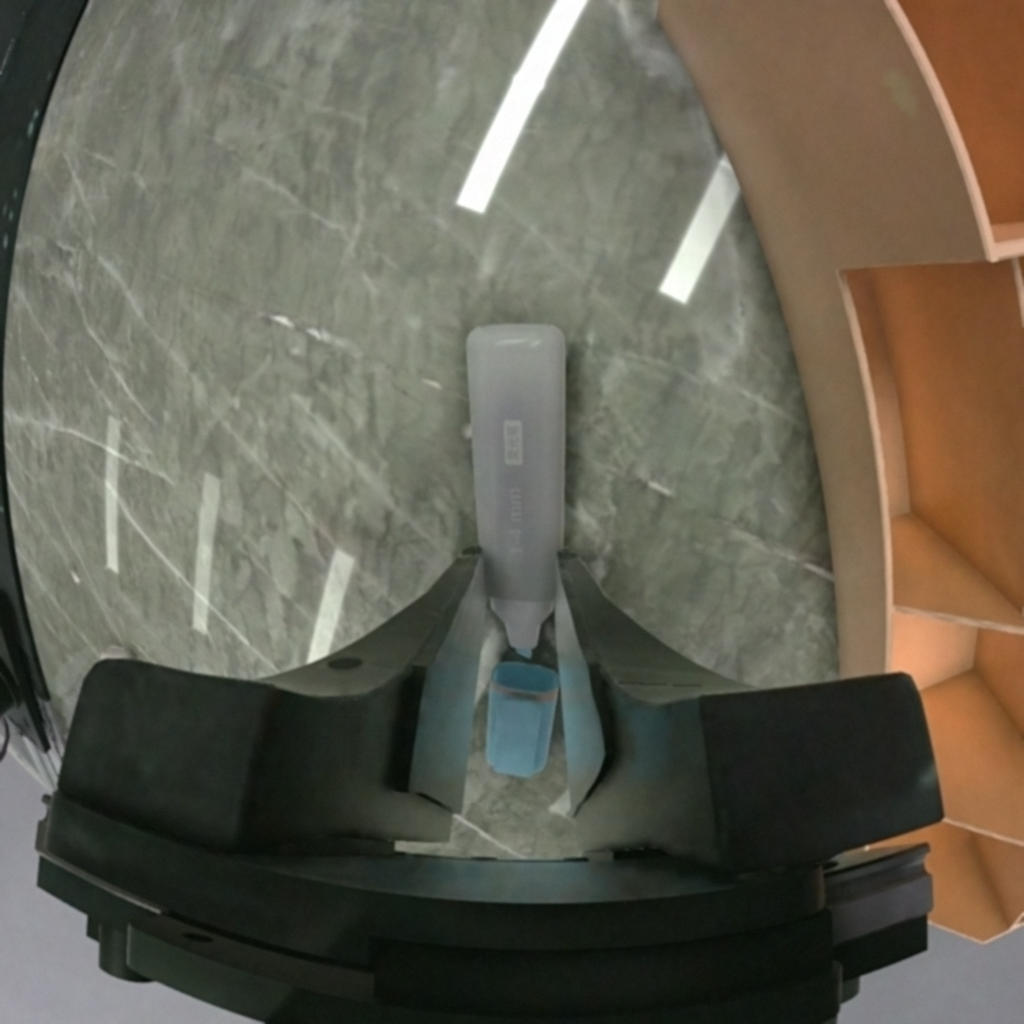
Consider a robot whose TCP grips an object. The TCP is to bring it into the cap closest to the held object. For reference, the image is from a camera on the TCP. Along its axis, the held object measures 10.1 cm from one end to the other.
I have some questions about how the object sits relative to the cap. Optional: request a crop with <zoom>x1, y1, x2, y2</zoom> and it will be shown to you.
<zoom>460, 560, 630, 730</zoom>
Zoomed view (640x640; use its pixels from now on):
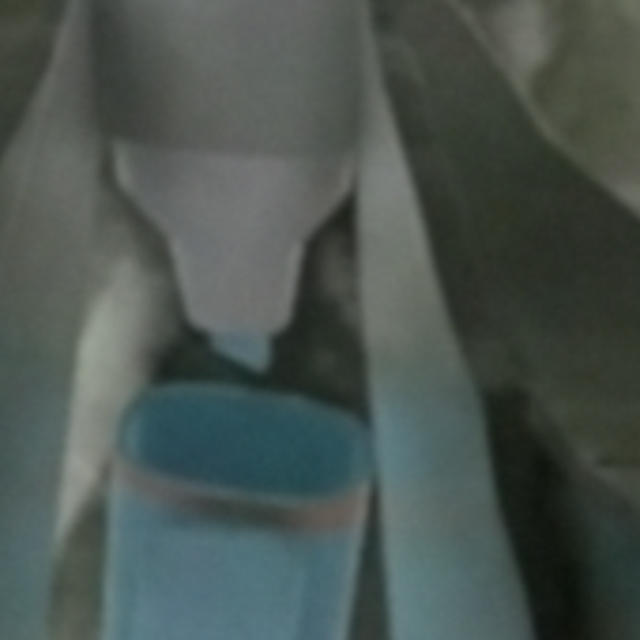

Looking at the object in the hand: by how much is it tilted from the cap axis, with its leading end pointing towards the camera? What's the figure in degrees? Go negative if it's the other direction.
-5

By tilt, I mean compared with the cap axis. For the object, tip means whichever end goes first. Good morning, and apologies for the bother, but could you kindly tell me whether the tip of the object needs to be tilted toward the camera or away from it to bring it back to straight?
Toward

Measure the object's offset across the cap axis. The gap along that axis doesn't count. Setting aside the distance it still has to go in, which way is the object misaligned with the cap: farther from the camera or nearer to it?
Nearer

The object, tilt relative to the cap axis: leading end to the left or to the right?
right

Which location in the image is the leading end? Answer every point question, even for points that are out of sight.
(250, 362)

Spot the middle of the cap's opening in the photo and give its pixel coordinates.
(245, 442)

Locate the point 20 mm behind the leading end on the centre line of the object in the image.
(247, 179)

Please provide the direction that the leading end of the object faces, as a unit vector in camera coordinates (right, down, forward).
[0.03, 0.89, 0.46]

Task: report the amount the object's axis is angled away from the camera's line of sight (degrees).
47

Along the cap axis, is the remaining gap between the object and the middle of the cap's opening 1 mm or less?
no

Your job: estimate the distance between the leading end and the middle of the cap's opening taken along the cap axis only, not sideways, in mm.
11.2

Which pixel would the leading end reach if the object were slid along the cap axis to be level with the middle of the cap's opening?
(240, 459)
